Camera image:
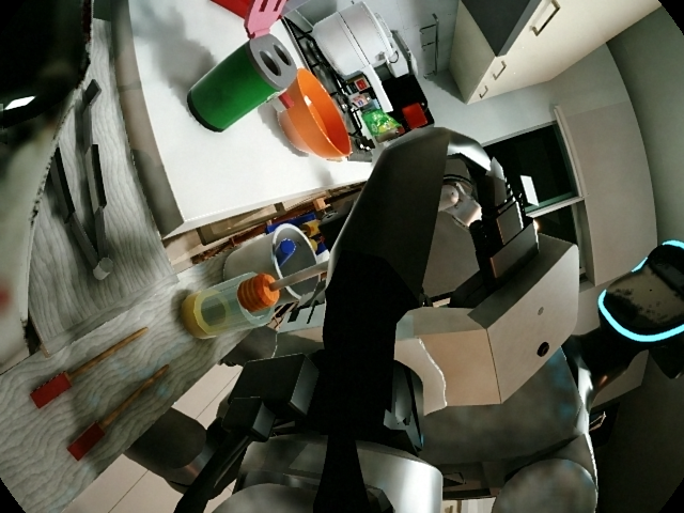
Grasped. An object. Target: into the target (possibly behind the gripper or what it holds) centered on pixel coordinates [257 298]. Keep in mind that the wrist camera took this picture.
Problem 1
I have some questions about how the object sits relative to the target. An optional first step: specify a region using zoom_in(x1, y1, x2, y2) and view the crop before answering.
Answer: zoom_in(160, 220, 330, 390)
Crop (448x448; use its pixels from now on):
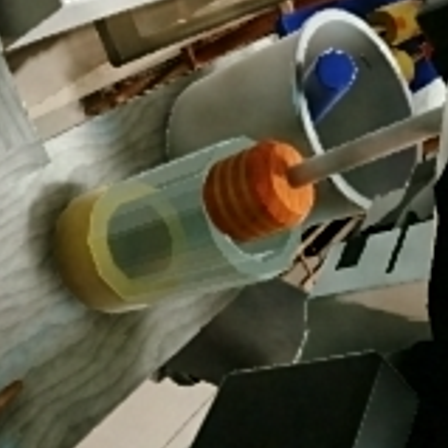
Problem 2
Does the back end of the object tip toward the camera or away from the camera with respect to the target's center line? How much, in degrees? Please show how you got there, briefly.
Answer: If it were straight, the object would be seen about 46° from end-on
It's seen about 53° from end-on
Its back end leans 53 - 46 = 7° away from the camera, so its leading end points toward the camera
Answer: 7 degrees away
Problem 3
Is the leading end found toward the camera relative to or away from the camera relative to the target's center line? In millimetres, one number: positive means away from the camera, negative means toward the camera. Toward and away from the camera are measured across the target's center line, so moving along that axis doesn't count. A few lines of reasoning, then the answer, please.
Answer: Leading end at [226, 204], target at [255, 207]
Gap along the axis ≈ 1.6 mm
Pushed straight in, it lands at [222, 205]
Its miss has a component of 30.8 px toward the camera
Scale that way ≈ 2.14 px/mm
Offset = 30.8 / 2.14 = 14.4 mm
Answer: -14.4
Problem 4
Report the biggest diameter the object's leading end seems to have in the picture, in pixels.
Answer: 75
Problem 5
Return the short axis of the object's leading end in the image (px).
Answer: 44
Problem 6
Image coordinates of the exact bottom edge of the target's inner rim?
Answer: [272, 258]
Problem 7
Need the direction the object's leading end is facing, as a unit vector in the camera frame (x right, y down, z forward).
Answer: [-0.89, 0.36, 0.28]
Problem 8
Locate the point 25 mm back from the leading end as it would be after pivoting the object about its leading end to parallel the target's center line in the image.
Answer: [285, 185]
